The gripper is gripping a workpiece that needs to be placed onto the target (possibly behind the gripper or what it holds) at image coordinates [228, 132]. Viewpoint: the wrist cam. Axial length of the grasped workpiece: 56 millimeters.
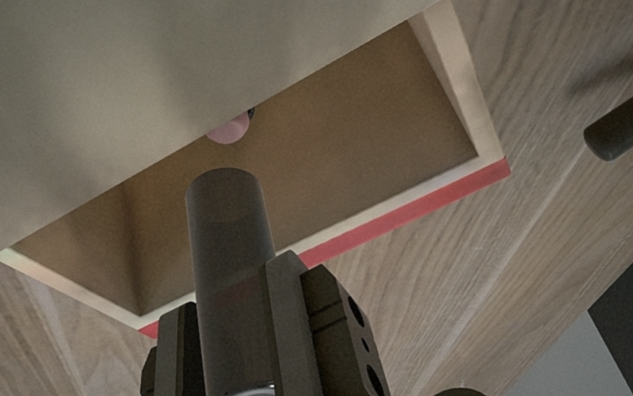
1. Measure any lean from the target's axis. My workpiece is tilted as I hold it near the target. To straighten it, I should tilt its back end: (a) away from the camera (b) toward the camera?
a
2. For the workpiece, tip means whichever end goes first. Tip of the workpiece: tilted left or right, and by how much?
Right by 1.9°
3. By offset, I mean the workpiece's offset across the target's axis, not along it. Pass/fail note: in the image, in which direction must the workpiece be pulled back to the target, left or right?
Right
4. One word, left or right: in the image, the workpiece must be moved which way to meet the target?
right
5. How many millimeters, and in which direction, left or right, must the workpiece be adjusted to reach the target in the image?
4 mm, right
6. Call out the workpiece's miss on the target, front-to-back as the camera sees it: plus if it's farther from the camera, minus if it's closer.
+7 mm
